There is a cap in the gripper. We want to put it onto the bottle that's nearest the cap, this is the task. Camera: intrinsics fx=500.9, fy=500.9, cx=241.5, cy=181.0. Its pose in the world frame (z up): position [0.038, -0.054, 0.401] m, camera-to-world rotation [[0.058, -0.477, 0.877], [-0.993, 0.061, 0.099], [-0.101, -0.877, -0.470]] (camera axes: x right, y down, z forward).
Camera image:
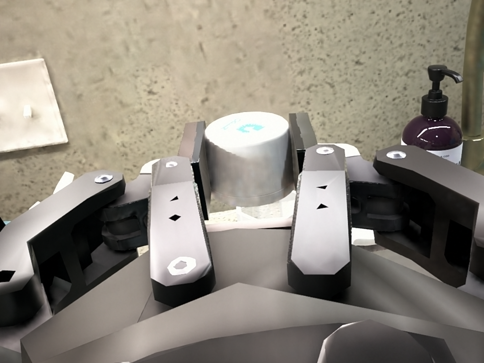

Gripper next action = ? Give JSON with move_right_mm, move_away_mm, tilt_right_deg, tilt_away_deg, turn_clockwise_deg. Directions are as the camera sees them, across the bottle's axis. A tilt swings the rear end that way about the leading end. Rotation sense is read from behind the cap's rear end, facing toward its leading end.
{"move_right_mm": 5.7, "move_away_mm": 2.0, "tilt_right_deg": 0, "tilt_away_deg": 1, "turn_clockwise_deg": 0}
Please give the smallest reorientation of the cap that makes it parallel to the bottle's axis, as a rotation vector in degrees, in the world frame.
[0, 1, 0]
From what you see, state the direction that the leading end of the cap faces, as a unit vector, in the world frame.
[0.01, 0.00, -1.00]
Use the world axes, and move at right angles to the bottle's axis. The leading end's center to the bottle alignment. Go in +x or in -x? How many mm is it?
+x, 2 mm
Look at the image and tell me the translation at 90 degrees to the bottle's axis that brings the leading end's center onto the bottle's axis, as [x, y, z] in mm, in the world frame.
[2.4, -5.6, 0.0]
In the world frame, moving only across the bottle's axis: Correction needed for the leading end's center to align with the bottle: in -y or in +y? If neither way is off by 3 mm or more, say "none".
-y
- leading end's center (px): (252, 184)
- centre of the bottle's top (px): (269, 202)
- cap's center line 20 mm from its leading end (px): (247, 135)
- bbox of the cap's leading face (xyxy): [208, 164, 296, 207]
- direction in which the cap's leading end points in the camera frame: [0.10, 0.87, 0.48]
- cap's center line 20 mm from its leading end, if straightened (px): (247, 134)
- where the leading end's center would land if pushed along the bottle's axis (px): (254, 206)
